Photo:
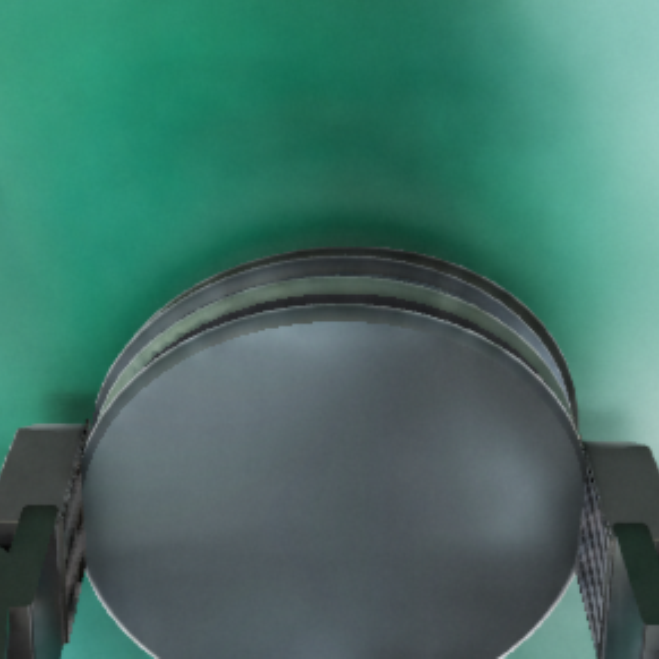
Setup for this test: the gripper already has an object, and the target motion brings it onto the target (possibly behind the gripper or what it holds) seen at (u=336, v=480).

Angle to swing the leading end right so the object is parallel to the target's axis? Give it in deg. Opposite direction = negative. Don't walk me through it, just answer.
0
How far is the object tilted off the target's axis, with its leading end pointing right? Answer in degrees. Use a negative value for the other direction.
0
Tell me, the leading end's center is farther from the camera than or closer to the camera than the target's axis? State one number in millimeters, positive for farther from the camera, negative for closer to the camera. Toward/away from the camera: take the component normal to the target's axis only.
-2.8
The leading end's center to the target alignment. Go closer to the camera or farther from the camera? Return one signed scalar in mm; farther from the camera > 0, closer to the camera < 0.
2.8
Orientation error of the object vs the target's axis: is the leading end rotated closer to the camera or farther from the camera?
farther
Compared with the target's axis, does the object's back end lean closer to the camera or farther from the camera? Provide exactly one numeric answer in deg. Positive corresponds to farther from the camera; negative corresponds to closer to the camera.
-3
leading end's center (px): (333, 510)
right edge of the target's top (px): (583, 473)
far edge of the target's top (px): (341, 646)
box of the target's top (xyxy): [92, 287, 581, 644]
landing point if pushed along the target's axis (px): (332, 465)
